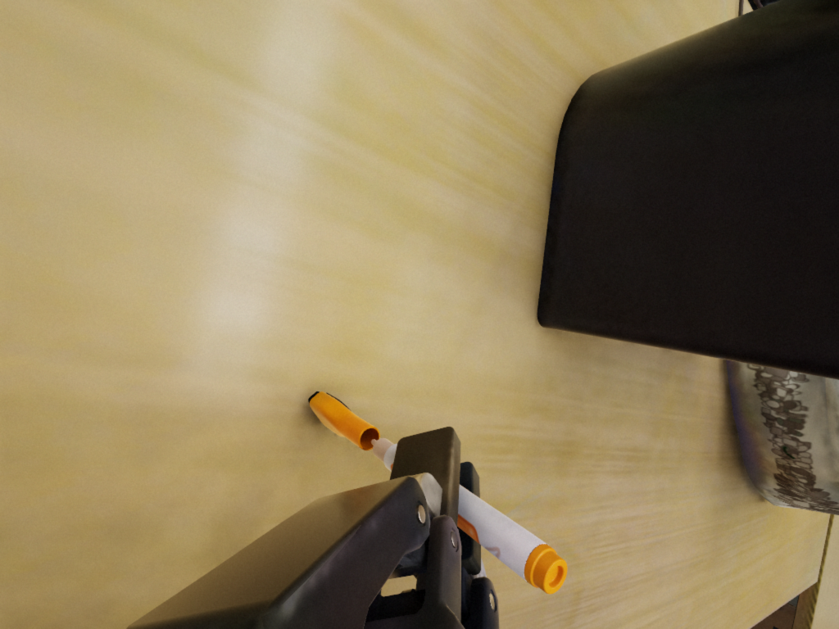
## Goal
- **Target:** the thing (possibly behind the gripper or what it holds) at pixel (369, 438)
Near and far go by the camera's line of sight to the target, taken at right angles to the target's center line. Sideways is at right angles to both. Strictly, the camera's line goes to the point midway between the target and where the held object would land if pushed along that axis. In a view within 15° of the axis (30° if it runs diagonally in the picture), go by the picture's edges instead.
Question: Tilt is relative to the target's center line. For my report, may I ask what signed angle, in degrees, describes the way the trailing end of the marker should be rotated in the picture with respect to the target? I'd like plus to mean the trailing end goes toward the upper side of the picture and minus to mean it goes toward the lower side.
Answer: +2°
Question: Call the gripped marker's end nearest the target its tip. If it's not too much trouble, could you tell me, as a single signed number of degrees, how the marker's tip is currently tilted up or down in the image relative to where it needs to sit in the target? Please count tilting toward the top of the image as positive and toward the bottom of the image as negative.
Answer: +2°
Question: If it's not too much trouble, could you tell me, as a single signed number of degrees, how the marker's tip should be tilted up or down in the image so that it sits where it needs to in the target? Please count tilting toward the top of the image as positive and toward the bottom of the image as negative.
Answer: -2°
